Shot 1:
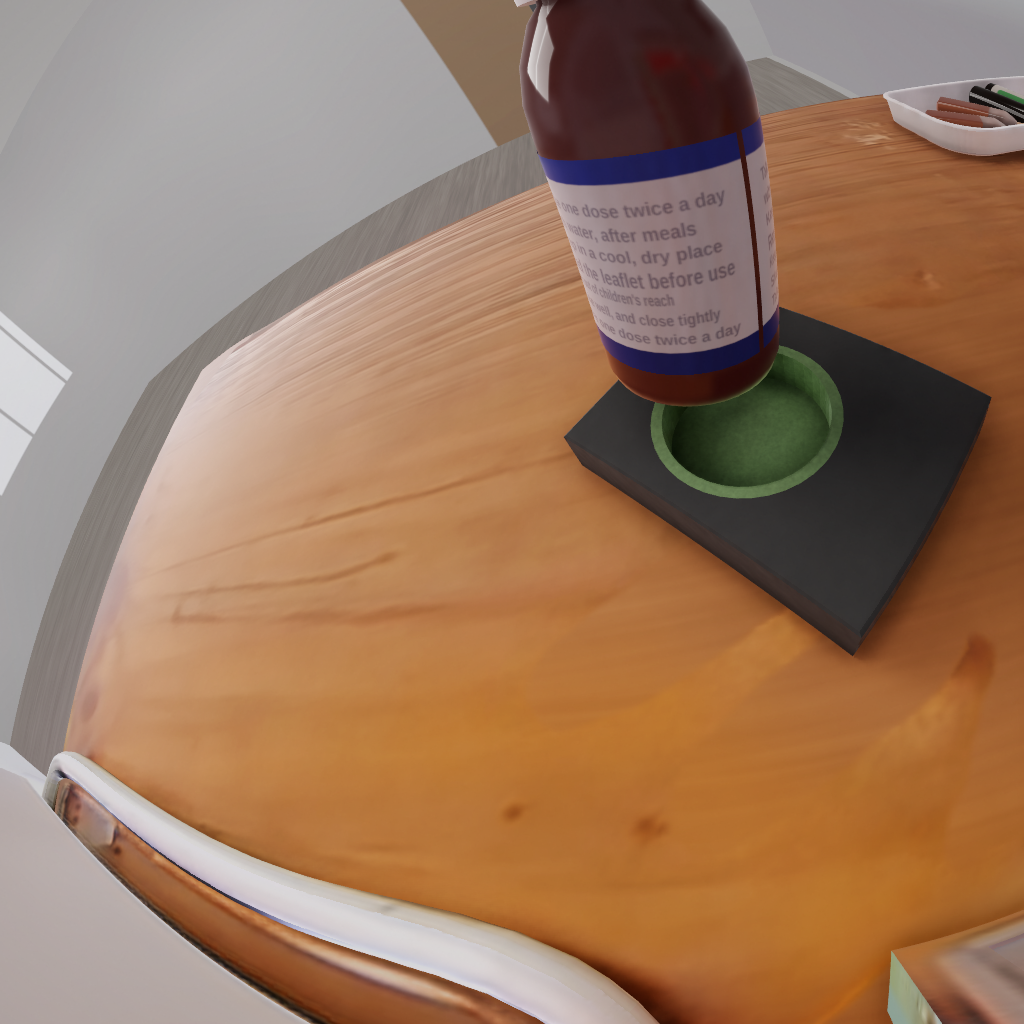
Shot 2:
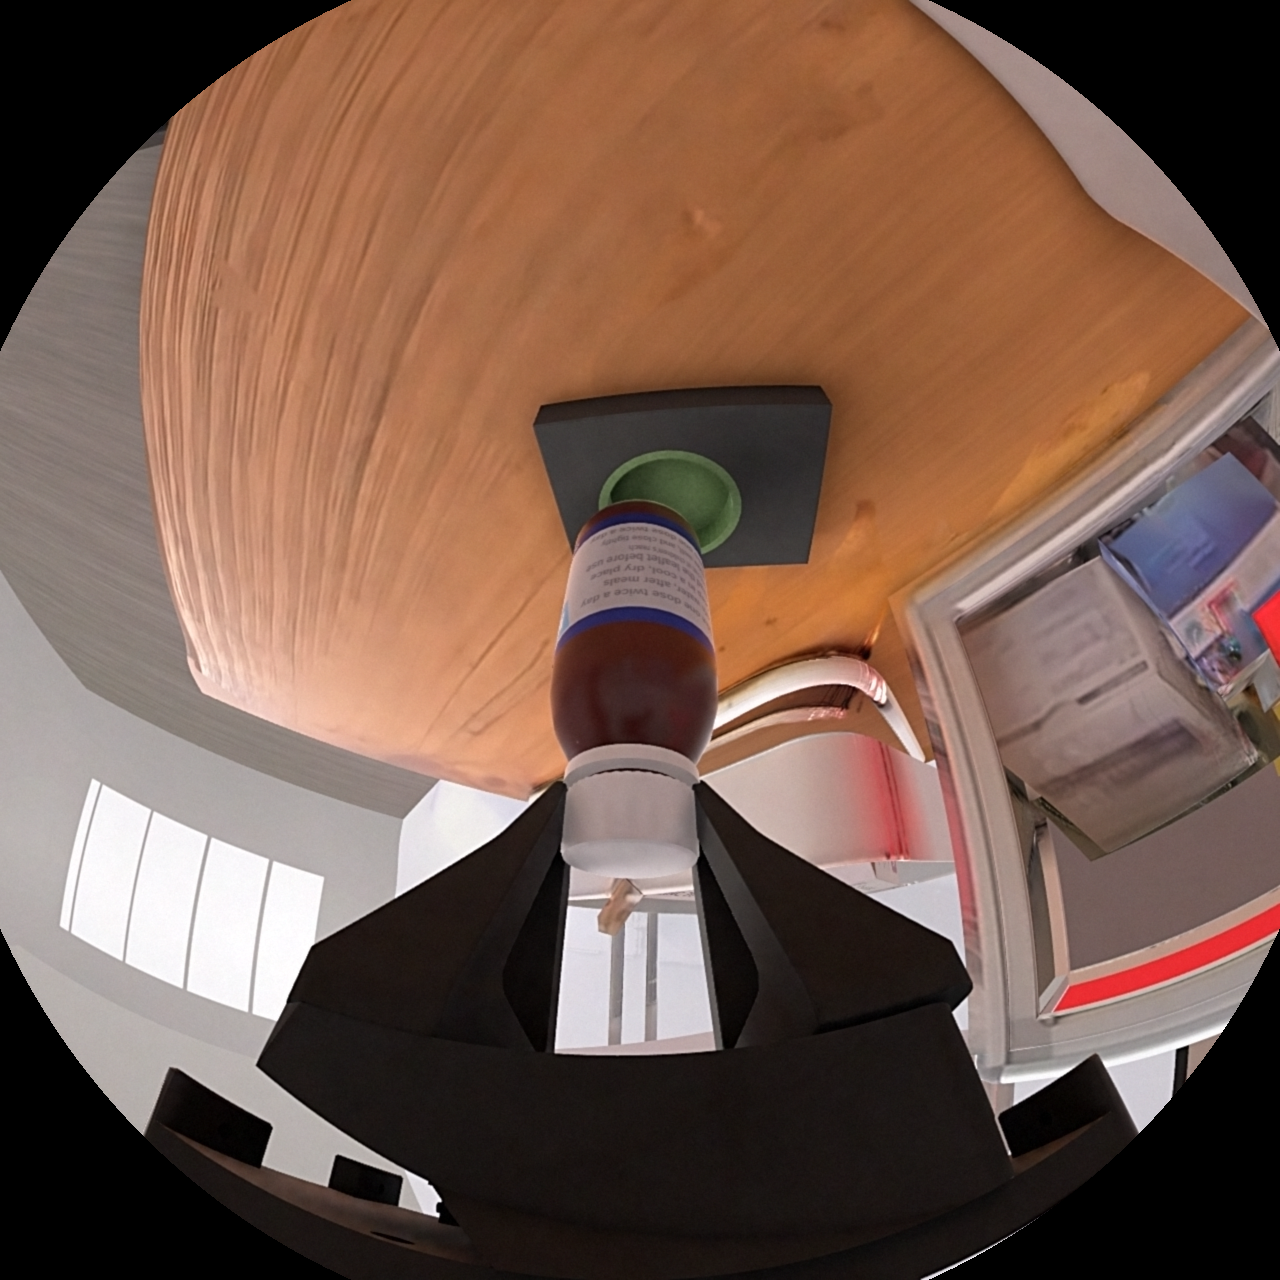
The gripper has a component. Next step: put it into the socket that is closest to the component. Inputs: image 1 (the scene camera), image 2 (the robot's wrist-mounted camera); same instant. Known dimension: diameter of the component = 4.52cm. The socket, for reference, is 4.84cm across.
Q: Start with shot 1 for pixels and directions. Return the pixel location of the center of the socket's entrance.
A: [745, 411]
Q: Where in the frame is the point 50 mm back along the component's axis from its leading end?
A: [658, 171]
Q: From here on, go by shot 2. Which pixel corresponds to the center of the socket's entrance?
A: [670, 510]
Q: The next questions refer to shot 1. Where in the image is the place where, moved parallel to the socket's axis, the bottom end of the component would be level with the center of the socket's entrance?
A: [707, 399]
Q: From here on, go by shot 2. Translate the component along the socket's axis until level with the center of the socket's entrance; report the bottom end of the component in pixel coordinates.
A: [639, 516]
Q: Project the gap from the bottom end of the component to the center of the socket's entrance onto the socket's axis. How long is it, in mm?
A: 18.3 mm
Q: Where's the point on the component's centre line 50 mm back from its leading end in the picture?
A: [635, 650]
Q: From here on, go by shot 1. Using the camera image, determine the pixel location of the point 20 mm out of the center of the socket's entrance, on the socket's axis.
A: [734, 360]
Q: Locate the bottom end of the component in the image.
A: [693, 353]
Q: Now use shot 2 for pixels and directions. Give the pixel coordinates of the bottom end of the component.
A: [638, 548]
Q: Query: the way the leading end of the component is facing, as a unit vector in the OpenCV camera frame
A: [0.01, -0.72, 0.69]
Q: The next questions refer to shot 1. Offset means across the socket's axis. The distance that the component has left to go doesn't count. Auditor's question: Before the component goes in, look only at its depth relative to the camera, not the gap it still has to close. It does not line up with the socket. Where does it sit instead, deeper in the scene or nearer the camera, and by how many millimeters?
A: Deeper in the scene, 7.5 mm
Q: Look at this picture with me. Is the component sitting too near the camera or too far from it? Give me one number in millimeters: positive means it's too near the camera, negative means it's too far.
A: -7.5 mm
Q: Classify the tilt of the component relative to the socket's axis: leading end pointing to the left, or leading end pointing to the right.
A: left
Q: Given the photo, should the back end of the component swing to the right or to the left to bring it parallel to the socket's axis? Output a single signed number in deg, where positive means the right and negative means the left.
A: -6.9
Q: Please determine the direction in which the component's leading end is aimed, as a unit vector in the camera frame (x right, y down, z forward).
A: [0.34, 0.57, 0.74]
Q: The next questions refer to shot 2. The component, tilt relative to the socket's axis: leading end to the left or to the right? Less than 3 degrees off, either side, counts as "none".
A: none
